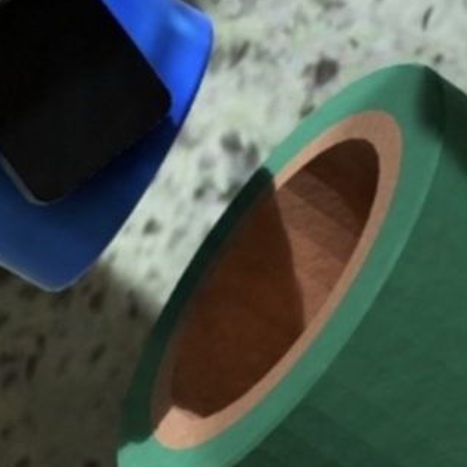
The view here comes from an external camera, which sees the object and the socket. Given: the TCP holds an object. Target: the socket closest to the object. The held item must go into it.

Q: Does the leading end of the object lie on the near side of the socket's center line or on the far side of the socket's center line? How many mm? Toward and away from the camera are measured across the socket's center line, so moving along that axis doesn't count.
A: Far side, 16.0 mm
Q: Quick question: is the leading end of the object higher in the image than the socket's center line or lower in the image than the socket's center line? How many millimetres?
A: Higher, 2.7 mm
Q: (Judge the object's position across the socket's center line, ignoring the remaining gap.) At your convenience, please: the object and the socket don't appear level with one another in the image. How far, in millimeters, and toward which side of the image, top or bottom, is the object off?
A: Toward the top, 2.7 mm
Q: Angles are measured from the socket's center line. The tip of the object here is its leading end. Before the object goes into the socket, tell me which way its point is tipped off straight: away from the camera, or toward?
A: Toward
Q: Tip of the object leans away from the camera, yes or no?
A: No
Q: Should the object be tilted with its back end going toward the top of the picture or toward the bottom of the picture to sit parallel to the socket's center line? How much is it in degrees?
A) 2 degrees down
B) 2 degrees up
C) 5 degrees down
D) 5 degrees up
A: D
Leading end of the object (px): (134, 157)
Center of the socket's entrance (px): (273, 277)
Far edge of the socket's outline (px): (230, 247)
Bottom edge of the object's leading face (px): (54, 294)
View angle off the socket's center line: 71 degrees
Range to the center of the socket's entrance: 45.4 cm
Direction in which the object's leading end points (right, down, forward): [0.85, 0.48, 0.23]
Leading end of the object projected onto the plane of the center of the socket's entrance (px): (252, 238)
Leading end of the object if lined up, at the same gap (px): (151, 194)
